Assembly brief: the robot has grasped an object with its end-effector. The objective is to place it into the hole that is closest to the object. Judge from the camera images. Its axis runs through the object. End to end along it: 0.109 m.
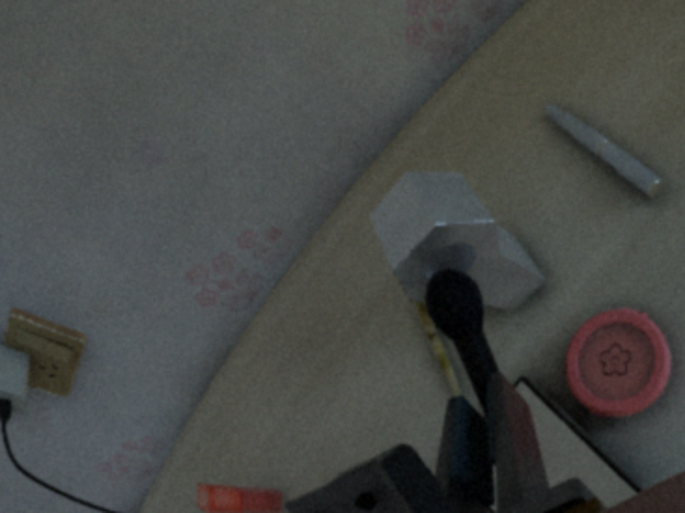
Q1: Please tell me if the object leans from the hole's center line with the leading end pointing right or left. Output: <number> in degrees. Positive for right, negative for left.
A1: 5

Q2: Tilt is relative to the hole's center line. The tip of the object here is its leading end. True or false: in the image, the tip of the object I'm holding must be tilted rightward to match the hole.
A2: False

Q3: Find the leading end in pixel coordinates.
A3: (442, 273)

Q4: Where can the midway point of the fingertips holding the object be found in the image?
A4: (488, 404)

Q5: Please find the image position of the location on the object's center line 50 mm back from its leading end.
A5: (478, 361)

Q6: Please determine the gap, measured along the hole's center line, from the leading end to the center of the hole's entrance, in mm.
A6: 2.7 mm

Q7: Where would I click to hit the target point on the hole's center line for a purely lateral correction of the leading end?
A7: (453, 267)

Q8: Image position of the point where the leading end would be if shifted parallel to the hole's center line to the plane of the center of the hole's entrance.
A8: (440, 269)

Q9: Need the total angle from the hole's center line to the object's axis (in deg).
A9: 6 degrees
